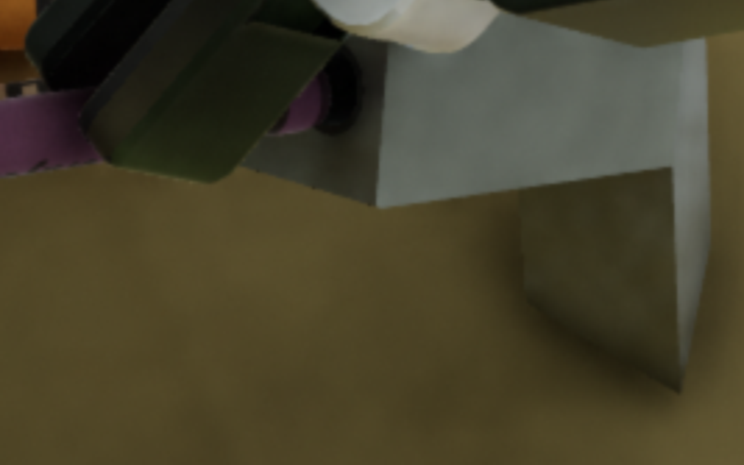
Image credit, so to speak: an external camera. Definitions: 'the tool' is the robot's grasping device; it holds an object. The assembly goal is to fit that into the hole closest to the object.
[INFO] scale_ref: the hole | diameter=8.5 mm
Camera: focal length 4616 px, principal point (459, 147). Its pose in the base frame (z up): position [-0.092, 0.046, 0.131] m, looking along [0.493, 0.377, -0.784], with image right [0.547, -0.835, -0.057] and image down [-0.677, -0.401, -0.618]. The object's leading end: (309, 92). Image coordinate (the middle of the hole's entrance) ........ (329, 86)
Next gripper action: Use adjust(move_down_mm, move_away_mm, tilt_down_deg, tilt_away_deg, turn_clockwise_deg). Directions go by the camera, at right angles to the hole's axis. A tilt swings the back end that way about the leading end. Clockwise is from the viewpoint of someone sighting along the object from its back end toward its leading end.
adjust(-0.4, -0.2, -1, 0, 0)
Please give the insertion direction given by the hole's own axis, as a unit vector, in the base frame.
[0.80, -0.28, -0.54]
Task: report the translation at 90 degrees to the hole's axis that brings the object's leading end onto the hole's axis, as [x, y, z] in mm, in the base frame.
[0.3, 0.0, 0.4]
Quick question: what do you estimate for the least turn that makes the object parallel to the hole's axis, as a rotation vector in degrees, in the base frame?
[0, 1, -1]
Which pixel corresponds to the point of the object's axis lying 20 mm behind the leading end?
(169, 113)
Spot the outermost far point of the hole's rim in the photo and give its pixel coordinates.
(302, 89)
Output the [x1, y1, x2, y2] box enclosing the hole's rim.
[301, 46, 357, 126]
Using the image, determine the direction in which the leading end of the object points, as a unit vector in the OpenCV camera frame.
[0.70, -0.12, 0.70]
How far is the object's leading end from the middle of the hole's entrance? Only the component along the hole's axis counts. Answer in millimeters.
3 mm
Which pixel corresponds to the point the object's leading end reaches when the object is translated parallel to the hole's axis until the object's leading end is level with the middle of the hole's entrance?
(328, 90)
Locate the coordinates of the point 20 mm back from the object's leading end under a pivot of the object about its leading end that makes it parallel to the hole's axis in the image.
(169, 109)
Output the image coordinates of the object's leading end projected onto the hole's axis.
(310, 88)
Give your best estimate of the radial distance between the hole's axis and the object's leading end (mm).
0
